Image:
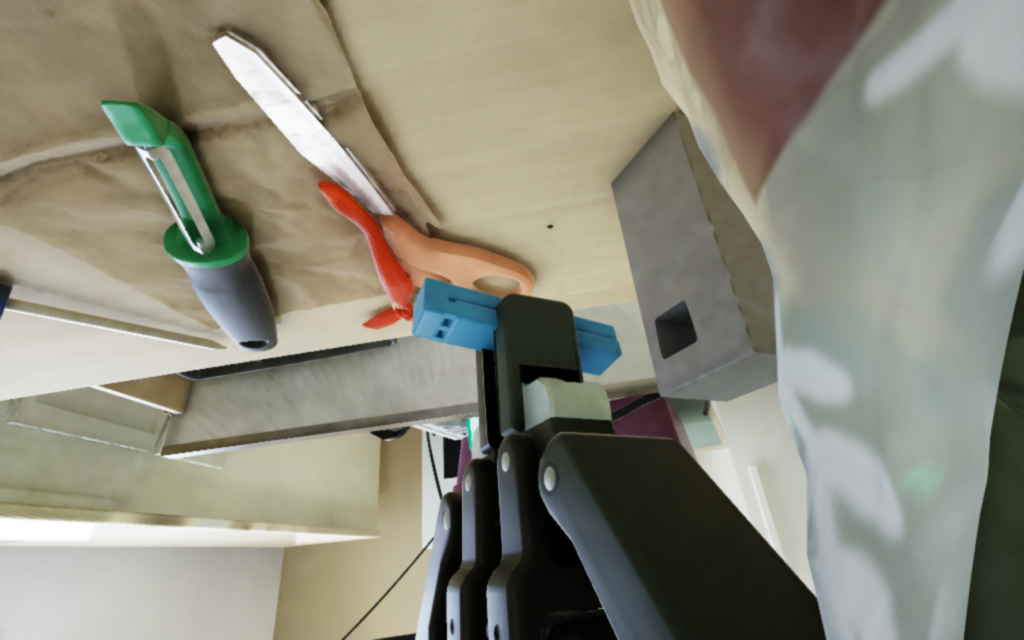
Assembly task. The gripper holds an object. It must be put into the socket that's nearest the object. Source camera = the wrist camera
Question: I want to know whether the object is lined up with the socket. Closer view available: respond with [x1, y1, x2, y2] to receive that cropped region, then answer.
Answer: [570, 240, 780, 450]
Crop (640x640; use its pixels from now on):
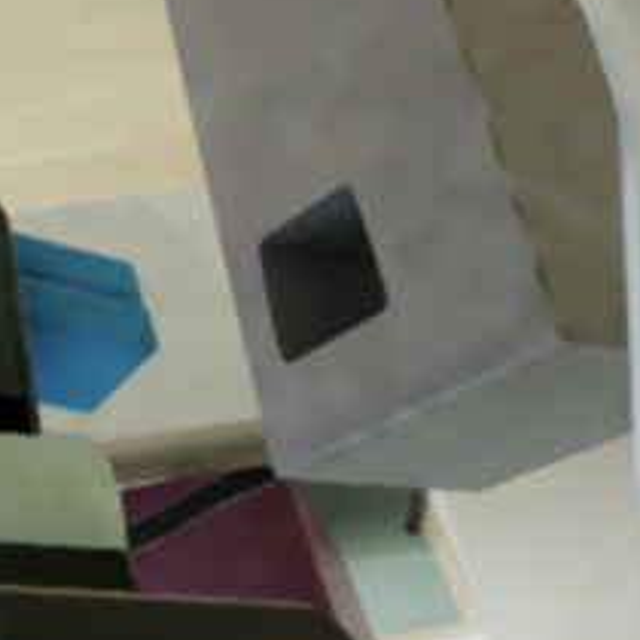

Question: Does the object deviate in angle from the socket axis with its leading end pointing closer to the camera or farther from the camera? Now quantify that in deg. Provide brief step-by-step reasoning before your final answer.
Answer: Leading end at x=119, y=339
10 mm back along its center line: x=35, y=320
If it were straight, that would be at x=35, y=329
The difference has a component of 2.1 px farther from the camera
At about 5.6 px/mm, that's 2.1 / 5.6 = 0.4 mm
Its rear end leans asin(0.4 / 10) = 2° that way, so its leading end points closer to the camera
So: Closer, 2 degrees

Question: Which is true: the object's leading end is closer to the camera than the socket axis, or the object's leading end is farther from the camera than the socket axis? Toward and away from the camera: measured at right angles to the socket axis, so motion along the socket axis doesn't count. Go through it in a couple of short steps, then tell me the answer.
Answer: Leading end at x=119, y=339, socket at x=317, y=274
Gap along the axis ≈ 30.9 mm
Pushed straight in, it lands at x=352, y=367
Its miss has a component of 47.3 px closer to the camera
Scale that way ≈ 6.6 px/mm
Offset = 47.3 / 6.6 = 7.2 mm
So: Closer

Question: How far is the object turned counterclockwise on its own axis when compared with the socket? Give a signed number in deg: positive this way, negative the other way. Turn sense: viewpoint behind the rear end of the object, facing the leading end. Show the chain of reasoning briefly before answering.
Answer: Across its leading end, its midline runs from x=108, y=295 to x=132, y=386
Matched to the socket, that would run from x=114, y=289 to x=125, y=391
So it's rolled about 12° counterclockwise
So: 12

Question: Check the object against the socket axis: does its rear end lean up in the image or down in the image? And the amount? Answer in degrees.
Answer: Up, 5 degrees
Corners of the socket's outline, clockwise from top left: x=253, y=245, x=353, y=177, x=390, y=307, x=282, y=367
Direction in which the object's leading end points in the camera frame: [0.91, 0.21, 0.37]
